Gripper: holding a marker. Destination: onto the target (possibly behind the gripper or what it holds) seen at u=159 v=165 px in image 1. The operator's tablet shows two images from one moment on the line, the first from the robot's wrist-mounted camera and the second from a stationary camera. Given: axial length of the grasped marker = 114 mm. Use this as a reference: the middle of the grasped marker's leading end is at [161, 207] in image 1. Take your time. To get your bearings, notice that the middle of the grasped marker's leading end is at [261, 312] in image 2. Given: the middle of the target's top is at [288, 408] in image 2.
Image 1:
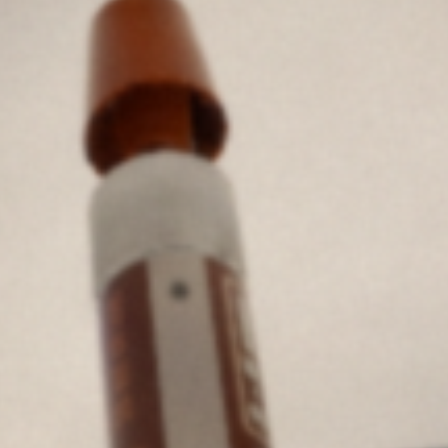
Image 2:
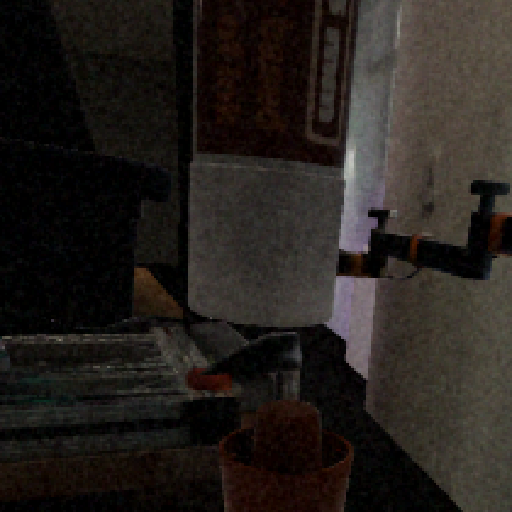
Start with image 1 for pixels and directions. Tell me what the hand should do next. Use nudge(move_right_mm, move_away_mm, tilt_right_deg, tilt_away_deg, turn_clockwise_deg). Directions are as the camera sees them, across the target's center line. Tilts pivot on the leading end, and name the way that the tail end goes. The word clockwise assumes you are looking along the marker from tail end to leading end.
nudge(0.6, 4.3, 1, -2, 0)
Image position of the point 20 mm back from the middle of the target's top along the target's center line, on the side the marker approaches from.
[175, 270]
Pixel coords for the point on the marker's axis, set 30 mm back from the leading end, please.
[181, 391]
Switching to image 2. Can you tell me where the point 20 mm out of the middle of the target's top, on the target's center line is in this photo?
[295, 255]
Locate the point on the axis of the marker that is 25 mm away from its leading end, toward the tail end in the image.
[273, 83]
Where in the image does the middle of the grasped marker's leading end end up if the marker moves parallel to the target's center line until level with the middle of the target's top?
[258, 410]
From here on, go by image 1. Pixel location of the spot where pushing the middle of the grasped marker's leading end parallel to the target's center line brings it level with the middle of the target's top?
[151, 139]
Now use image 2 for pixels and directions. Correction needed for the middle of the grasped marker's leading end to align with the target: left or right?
Right
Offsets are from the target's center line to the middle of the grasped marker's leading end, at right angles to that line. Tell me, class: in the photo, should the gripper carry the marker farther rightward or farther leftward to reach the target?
It should carry it farther rightward.
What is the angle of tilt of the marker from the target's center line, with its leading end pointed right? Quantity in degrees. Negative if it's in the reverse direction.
-2
